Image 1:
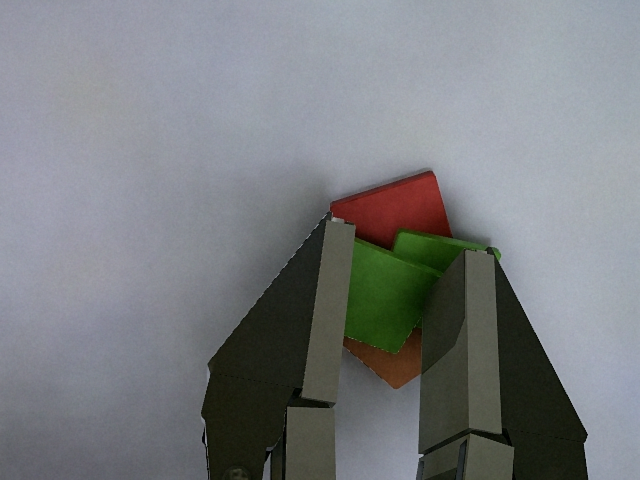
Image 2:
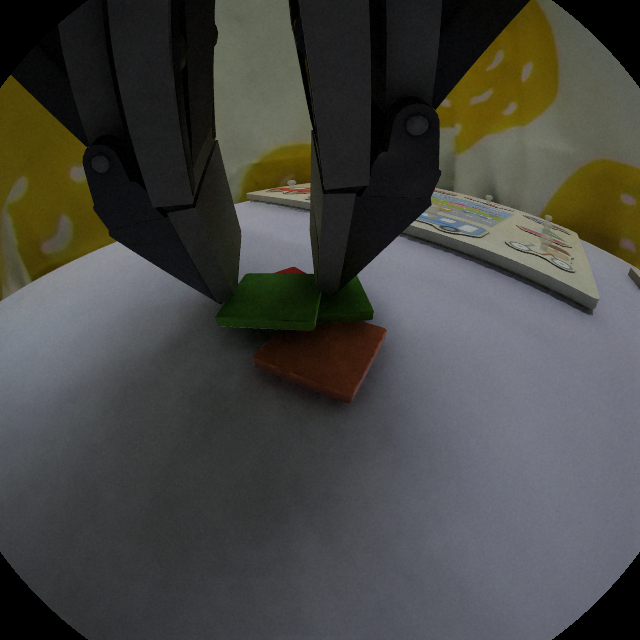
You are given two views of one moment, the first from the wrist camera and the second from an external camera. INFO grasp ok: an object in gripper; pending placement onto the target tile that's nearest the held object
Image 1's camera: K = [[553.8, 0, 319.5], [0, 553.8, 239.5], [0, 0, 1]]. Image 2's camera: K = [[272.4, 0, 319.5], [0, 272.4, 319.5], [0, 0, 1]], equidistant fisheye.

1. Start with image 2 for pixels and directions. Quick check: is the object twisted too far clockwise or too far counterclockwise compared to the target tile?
clockwise
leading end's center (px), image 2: [274, 302]

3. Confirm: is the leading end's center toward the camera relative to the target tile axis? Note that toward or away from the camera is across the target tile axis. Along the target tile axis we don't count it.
yes

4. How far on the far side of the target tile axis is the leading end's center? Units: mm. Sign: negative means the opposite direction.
-5.2
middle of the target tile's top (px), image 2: [322, 290]
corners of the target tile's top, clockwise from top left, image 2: [281, 275], [355, 271], [375, 311], [278, 317]

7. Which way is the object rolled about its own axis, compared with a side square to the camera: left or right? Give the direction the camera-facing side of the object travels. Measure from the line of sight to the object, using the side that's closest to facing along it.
left
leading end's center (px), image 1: [373, 294]
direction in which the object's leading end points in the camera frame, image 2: [0.02, 0.82, 0.58]
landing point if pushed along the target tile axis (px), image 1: [373, 293]
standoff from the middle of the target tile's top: 0.3 mm
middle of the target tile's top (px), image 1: [434, 287]
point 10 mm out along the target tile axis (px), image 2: [322, 260]
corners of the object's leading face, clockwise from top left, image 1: [348, 233], [444, 272], [395, 348], [305, 314]

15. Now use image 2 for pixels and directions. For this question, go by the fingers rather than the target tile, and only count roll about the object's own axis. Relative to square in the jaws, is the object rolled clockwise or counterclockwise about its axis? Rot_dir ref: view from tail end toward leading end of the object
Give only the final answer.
clockwise
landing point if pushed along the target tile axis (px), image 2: [274, 302]

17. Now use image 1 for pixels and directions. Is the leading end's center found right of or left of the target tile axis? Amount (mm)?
15.0 mm left

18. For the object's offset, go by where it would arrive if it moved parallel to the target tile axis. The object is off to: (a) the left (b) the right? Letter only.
a
